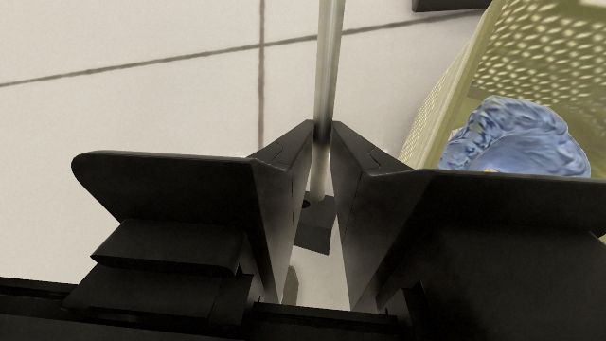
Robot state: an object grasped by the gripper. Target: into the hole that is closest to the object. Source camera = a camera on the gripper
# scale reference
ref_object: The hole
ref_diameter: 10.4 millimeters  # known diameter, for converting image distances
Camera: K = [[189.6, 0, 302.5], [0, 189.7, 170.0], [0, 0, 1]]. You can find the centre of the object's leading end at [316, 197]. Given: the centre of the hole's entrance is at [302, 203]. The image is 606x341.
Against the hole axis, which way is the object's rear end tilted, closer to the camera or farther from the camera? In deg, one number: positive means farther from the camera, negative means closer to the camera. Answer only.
-10

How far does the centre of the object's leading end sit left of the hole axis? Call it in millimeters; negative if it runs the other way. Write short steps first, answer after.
Leading end at [316, 197], hole at [302, 203]
Gap along the axis ≈ 5.4 mm
Pushed straight in, it lands at [316, 204]
Its miss has a component of 14.1 px right
Scale that way ≈ 1.57 px/mm
Offset = 14.1 / 1.57 = 9.0 mm
So: -9.0

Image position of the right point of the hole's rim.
[310, 204]

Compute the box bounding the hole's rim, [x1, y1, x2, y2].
[293, 199, 310, 208]

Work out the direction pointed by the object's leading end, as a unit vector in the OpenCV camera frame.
[-0.02, 0.85, 0.53]
